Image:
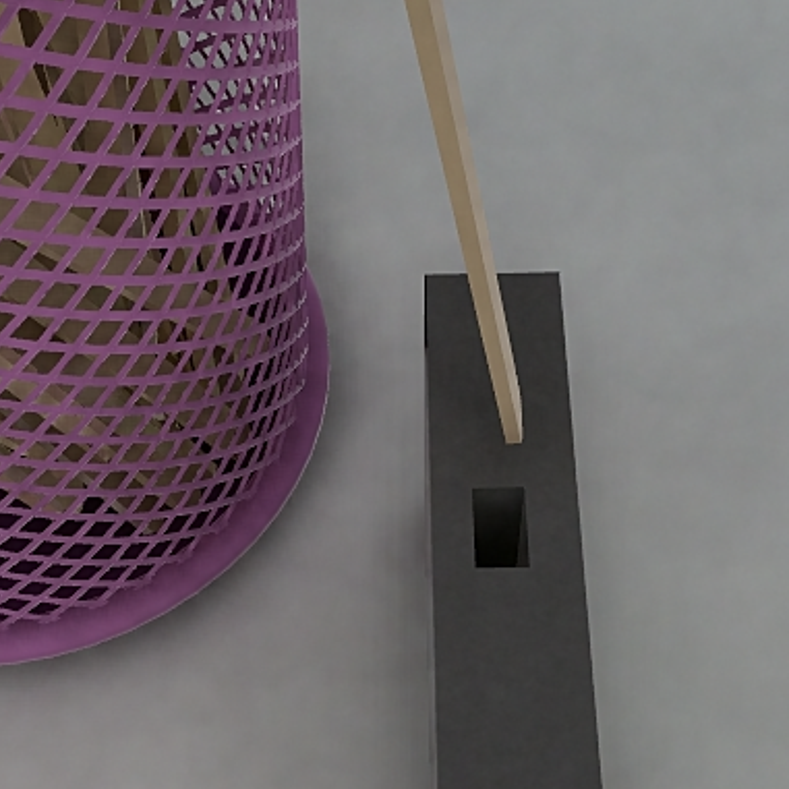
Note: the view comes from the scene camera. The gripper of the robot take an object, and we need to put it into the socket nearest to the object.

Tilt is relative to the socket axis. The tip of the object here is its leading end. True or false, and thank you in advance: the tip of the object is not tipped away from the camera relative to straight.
False

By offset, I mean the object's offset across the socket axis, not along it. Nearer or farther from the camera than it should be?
farther

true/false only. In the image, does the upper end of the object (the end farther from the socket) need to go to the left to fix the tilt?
false

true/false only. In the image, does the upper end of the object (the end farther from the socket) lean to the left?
true
